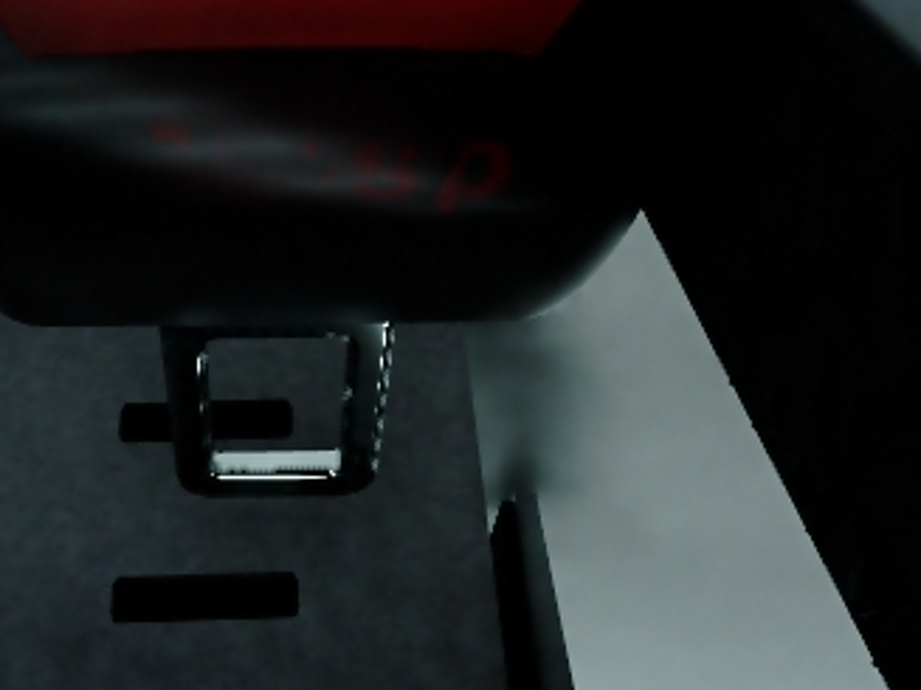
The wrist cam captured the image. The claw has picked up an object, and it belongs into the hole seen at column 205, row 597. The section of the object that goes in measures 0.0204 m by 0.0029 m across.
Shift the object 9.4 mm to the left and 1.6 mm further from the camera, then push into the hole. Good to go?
Not yet. Tilt the object's tail end 4° nearer to the camera, pivoting on its leading end. Then make that move, and slide it straight in.

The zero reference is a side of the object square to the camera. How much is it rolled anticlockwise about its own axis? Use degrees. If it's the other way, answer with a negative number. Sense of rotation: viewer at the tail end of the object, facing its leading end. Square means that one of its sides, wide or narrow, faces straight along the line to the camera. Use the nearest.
1
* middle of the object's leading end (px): (276, 487)
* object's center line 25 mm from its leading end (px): (277, 348)
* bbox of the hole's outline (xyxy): [110, 571, 299, 623]
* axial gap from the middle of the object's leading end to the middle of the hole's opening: 32.6 mm
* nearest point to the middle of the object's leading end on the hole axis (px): (185, 483)
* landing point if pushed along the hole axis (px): (281, 600)
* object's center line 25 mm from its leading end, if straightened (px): (271, 365)
